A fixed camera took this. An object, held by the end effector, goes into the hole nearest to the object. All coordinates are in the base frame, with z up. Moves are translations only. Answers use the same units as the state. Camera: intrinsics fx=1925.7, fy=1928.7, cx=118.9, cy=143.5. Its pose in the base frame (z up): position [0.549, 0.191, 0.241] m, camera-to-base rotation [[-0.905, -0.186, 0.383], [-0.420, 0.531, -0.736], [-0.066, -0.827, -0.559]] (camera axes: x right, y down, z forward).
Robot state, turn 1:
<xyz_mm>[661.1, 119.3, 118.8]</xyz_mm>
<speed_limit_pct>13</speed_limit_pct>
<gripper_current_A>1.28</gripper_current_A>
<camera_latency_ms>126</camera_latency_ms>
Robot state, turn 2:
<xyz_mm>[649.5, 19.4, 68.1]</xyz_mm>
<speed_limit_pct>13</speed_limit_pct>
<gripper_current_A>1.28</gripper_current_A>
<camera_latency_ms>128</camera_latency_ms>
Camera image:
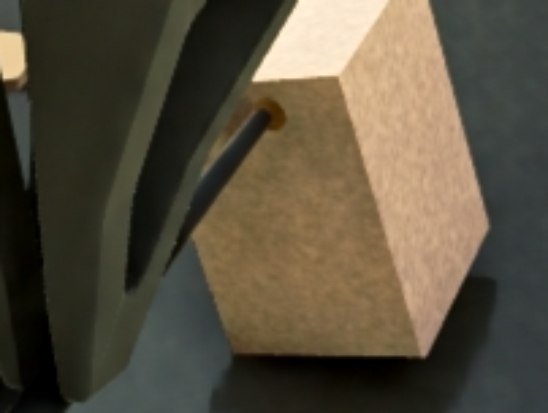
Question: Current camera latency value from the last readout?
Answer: 128 ms

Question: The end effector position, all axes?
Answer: [649.5, 19.4, 68.1]

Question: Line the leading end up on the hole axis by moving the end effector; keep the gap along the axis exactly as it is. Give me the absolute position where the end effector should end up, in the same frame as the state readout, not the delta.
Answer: [648.9, 19.4, 68.1]

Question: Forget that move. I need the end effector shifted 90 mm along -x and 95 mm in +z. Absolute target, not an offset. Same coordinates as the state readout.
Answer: [559.5, 19.4, 163.1]
